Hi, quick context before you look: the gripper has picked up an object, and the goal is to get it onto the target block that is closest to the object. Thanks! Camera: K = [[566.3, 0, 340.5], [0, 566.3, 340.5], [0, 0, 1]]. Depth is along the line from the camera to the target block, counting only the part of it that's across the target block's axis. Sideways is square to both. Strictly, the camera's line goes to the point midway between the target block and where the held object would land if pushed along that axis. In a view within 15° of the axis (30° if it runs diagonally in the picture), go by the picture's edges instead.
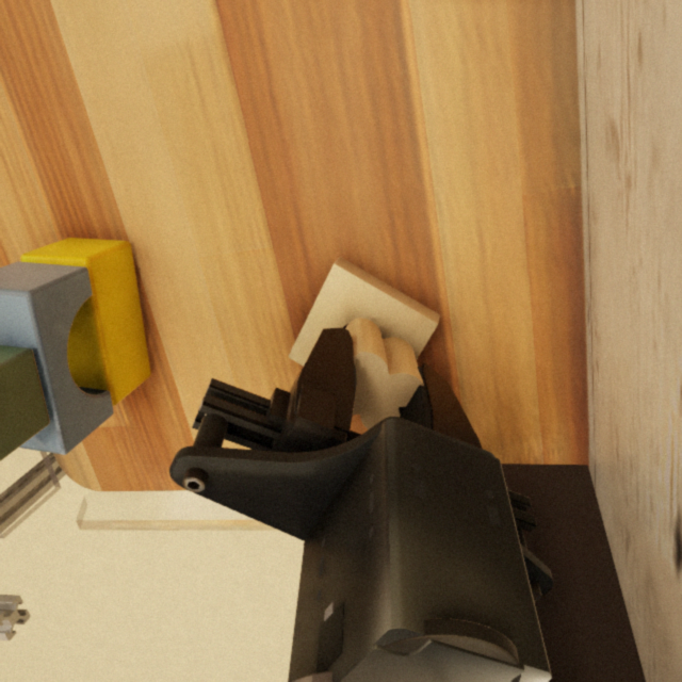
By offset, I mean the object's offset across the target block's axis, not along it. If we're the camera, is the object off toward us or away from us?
away from us

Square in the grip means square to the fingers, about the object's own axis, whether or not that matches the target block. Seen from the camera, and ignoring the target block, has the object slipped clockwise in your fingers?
Yes

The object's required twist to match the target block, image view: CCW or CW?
CCW

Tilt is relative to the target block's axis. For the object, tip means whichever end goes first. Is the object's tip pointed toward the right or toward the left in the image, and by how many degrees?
Toward the left, 15°

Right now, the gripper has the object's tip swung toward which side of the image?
Left
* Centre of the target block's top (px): (359, 342)
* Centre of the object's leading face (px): (368, 356)
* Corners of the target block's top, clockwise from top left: (333, 263), (441, 322), (383, 414), (285, 360)
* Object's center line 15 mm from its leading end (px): (371, 377)
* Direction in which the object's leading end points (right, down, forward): [-0.03, -0.44, 0.90]
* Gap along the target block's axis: 5.3 mm
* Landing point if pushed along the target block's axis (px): (371, 350)
